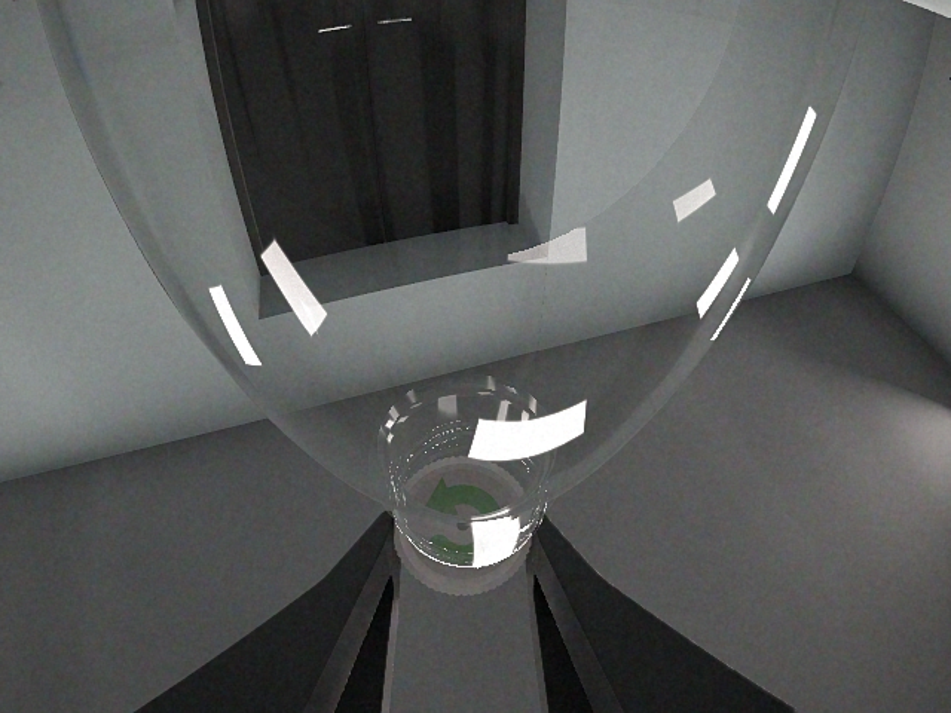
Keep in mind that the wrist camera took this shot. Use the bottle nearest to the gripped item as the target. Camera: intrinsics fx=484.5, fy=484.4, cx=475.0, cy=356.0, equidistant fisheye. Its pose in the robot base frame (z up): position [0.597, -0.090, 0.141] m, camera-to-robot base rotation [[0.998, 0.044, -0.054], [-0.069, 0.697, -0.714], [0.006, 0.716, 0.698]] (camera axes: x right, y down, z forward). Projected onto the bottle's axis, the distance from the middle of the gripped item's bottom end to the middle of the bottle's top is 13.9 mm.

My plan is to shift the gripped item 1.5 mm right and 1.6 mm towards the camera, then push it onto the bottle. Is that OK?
No. Tilt the gripped item's tail end 27 degrees towards the camera, pivoting on its leading end. Then make that move, and slide it straight on.
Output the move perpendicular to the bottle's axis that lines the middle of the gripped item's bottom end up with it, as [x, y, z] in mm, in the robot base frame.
[1.7, 1.4, 0.0]
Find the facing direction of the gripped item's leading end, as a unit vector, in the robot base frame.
[0.06, 0.45, -0.89]
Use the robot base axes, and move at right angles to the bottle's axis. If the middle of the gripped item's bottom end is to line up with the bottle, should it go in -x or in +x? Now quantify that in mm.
+x, 1.7 mm
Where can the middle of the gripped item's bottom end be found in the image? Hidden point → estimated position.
(462, 526)
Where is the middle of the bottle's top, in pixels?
(468, 502)
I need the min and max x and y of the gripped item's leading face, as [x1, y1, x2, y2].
[390, 455, 534, 596]
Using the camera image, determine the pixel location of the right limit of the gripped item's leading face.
(534, 521)
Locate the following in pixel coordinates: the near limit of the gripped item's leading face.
(466, 596)
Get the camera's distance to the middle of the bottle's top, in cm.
9.5 cm
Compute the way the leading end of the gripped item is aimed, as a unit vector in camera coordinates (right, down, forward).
[0.02, -0.32, -0.95]
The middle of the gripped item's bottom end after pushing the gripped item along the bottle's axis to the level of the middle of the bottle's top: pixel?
(460, 495)
